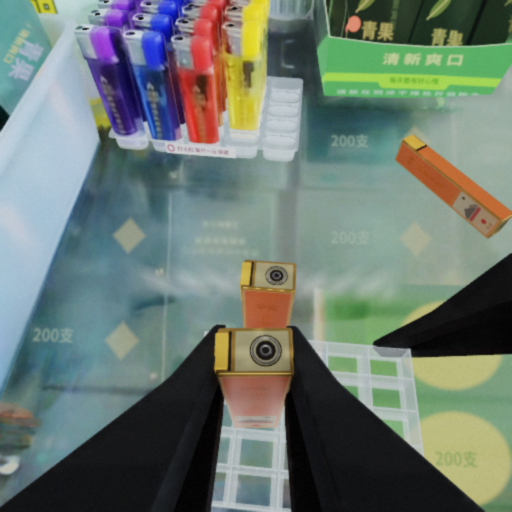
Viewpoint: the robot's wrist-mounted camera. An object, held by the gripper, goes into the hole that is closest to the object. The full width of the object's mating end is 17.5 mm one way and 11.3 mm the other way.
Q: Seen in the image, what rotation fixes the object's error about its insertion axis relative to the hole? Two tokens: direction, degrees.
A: clockwise 6
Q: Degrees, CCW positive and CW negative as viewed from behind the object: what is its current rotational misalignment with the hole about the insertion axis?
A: 6°
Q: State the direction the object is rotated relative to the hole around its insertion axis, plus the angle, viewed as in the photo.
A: counterclockwise, 6°
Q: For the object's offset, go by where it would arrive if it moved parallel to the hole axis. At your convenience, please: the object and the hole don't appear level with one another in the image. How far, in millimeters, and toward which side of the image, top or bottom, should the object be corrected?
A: Toward the top, 2.5 mm
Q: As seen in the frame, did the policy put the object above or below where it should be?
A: Below
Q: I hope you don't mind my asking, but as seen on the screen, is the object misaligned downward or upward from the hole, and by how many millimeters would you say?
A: Downward, 2.5 mm
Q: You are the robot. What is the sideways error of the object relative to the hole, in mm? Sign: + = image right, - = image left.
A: -1.7 mm
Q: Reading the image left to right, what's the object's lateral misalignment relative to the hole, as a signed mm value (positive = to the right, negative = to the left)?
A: -1.7 mm
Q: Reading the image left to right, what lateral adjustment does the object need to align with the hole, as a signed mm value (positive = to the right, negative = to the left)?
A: +1.7 mm
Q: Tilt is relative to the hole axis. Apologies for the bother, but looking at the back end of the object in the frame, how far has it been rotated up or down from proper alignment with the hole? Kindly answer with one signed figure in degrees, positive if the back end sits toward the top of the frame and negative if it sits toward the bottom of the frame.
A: -3°
